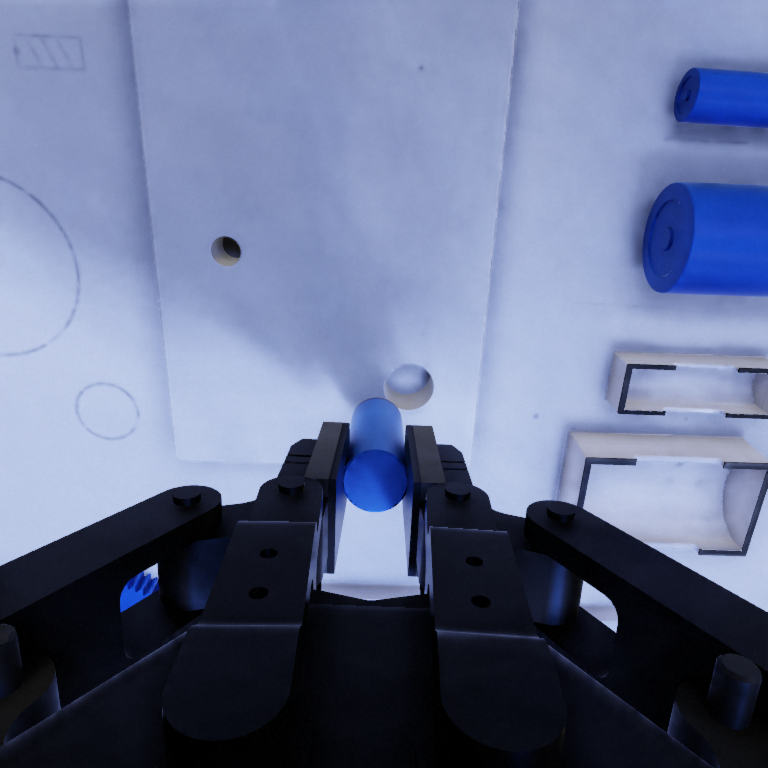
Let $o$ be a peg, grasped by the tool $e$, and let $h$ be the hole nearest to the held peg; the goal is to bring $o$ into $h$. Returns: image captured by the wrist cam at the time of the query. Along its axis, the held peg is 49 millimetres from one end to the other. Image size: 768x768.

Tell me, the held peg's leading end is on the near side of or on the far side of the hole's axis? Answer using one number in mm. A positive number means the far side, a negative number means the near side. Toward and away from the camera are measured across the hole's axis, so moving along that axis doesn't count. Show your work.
Leading end at [376, 421], hole at [408, 387]
Gap along the axis ≈ 15.5 mm
Pushed straight in, it lands at [377, 401]
Its miss has a component of 13.3 px to the far side
Scale that way ≈ 2.7 px/mm
Offset = 13.3 / 2.7 = 4.9 mm
Answer: 4.9

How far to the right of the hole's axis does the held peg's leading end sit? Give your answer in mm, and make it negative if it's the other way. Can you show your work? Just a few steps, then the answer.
Leading end at [376, 421], hole at [408, 387]
Gap along the axis ≈ 15.5 mm
Pushed straight in, it lands at [377, 401]
Its miss has a component of 32.0 px left
Scale that way ≈ 2.94 px/mm
Offset = 32.0 / 2.94 = 10.9 mm
Answer: -10.9

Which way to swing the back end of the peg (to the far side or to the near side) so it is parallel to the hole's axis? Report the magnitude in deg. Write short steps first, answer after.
Leading end at [376, 421]
30 mm back along its center line: [375, 454]
If it were straight, that would be at [375, 469]
The difference has a component of 14.2 px to the near side
At about 3.24 px/mm, that's 14.2 / 3.24 = 4.4 mm
Its back end leans asin(4.4 / 30) = 8° that way, so its leading end points to the far side
Answer: 8 deg to the far side
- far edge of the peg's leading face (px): [377, 445]
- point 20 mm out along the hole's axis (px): [411, 412]
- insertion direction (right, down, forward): [0.00, -0.37, 0.93]
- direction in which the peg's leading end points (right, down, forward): [0.00, -0.24, 0.97]
